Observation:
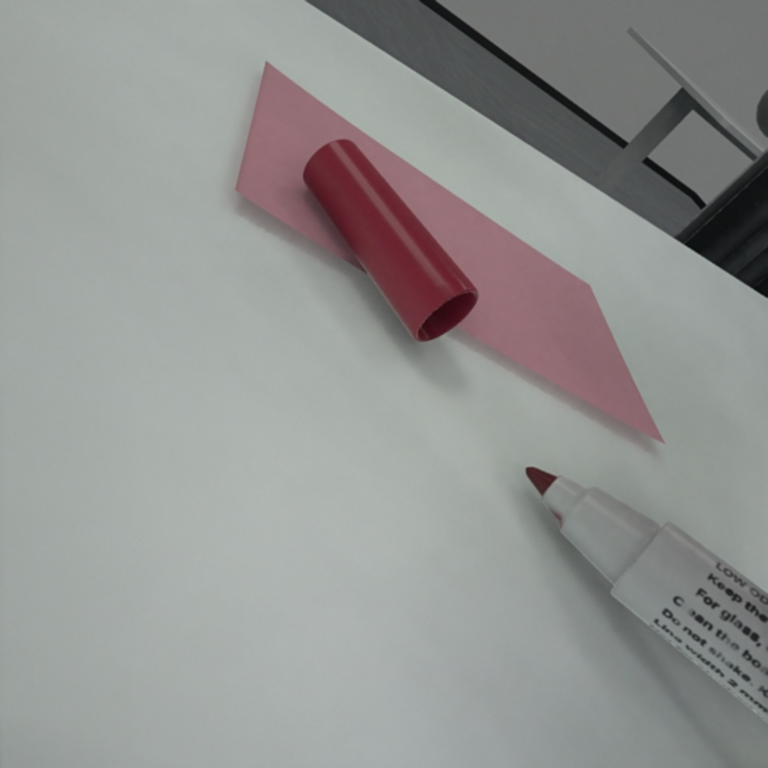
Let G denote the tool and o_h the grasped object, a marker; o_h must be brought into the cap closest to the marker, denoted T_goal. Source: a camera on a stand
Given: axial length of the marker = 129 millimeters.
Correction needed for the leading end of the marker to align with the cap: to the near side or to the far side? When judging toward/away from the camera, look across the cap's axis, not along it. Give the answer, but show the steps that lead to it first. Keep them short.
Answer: Leading end at x=525, y=467, cap at x=447, y=316
Gap along the axis ≈ 32.2 mm
Pushed straight in, it lands at x=427, y=337
Its miss has a component of 4.0 px to the far side
Scale that way ≈ 1.7 px/mm
Offset = 4.0 / 1.7 = 2.4 mm
Answer: Near side
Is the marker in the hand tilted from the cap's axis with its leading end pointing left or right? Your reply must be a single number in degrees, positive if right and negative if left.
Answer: -15
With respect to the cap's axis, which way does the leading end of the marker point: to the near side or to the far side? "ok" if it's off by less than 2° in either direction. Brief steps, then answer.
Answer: If it were straight, the marker would be seen about 82° from end-on
It's seen about 79° from end-on
Its back end leans 82 - 79 = 3° to the near side, so its leading end points to the far side
Answer: Far side
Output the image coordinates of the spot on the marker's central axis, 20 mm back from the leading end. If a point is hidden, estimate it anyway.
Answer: x=614, y=537
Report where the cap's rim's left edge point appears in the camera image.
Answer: x=419, y=338
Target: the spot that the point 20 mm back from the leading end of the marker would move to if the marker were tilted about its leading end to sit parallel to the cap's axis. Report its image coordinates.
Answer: x=593, y=558
